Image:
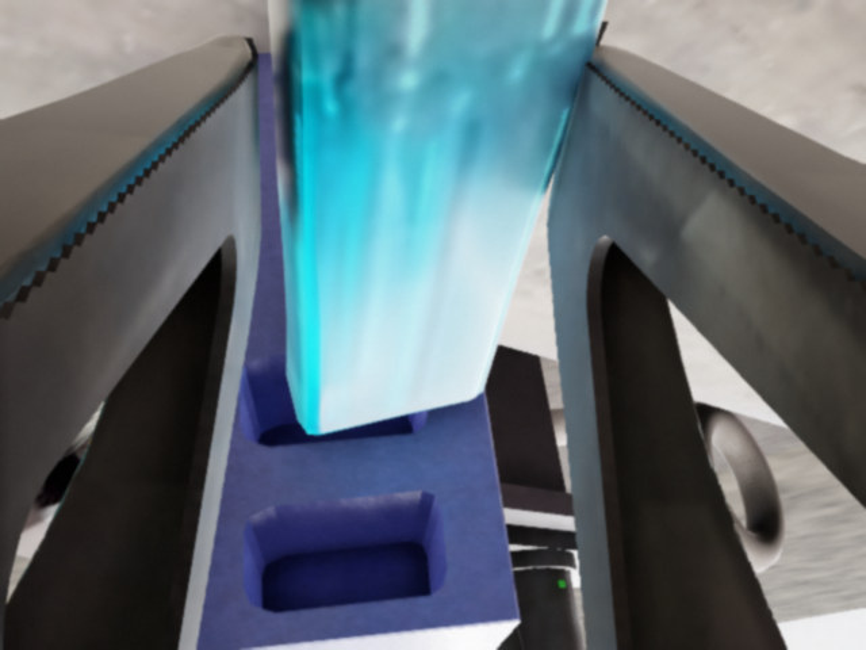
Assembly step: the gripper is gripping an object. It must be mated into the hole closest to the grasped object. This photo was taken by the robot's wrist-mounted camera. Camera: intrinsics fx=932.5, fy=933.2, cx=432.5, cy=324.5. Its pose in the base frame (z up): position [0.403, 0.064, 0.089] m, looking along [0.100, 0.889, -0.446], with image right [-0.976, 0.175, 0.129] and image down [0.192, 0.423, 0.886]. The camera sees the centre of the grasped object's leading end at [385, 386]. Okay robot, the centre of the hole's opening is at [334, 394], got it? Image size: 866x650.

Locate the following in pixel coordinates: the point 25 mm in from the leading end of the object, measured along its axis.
[394, 269]
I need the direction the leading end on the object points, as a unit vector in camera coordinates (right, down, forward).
[-0.08, 0.55, 0.83]
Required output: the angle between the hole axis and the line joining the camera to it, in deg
23
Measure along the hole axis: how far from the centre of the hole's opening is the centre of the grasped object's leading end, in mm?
10.3 mm
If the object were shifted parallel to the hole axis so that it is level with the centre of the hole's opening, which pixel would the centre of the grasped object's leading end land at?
[383, 416]
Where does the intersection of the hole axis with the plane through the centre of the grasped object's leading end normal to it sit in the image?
[332, 362]
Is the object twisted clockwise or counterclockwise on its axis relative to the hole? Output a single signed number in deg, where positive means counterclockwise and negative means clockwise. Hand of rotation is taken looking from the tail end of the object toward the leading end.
10
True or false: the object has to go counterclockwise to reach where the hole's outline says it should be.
False.
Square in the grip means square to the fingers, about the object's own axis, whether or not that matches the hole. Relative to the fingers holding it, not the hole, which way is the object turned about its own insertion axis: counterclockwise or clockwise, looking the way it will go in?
Counterclockwise
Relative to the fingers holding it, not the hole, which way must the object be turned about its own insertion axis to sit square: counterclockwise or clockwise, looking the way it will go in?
Clockwise
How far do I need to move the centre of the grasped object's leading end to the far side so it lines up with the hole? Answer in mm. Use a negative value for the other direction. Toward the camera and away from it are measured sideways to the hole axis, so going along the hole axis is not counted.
3.2
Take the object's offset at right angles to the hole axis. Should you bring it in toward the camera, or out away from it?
Out away from it
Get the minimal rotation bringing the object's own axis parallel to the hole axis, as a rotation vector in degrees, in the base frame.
[-6, 2, 1]
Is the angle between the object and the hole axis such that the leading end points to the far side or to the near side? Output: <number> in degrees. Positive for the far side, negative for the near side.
-6
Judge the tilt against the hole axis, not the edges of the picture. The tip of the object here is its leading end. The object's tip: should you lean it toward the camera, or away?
away
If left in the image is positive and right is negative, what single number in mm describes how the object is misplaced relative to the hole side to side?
-6.9 mm
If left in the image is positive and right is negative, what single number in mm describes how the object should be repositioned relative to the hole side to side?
+6.9 mm
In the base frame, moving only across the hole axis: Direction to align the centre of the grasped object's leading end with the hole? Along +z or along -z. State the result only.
-z
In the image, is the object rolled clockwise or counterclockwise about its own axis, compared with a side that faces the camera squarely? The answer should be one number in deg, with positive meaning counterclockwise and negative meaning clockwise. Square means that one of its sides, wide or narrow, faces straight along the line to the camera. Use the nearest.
20
